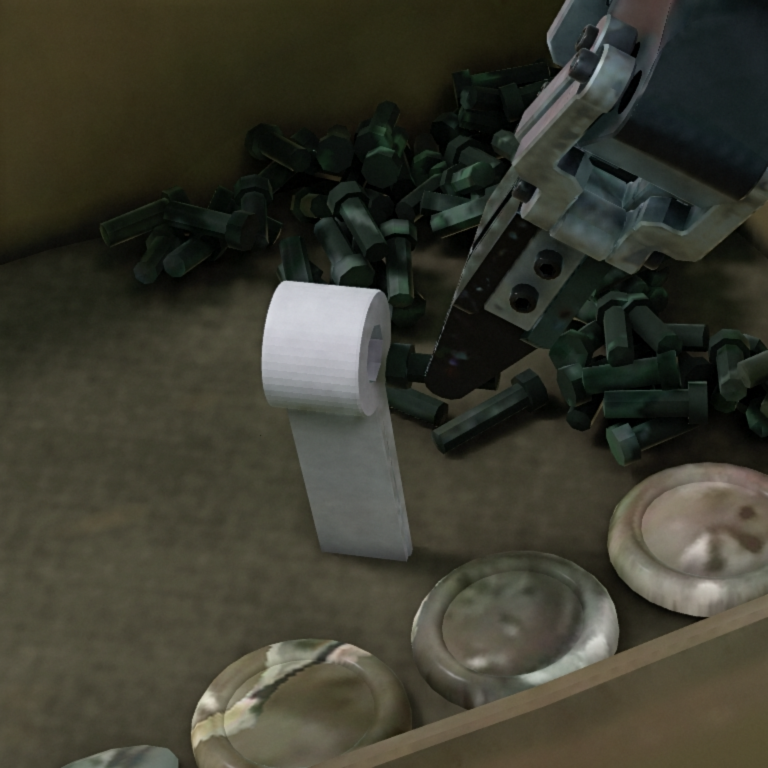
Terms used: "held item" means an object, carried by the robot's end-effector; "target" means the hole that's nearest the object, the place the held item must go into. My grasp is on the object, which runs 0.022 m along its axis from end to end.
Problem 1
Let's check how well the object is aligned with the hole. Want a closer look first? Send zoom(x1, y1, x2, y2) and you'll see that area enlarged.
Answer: zoom(310, 220, 550, 460)
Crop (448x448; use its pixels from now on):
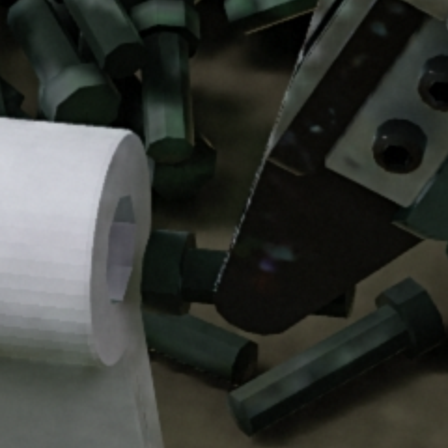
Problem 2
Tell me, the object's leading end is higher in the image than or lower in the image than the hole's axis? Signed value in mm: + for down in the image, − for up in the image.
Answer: 2
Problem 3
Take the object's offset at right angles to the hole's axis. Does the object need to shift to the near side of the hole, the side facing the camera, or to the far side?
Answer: near
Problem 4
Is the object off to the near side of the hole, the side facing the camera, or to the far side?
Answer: far
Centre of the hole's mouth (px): (121, 249)
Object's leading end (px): (150, 270)
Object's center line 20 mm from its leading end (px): (337, 289)
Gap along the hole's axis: 3 mm
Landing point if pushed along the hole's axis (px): (123, 267)
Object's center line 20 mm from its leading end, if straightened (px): (336, 289)
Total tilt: 1°
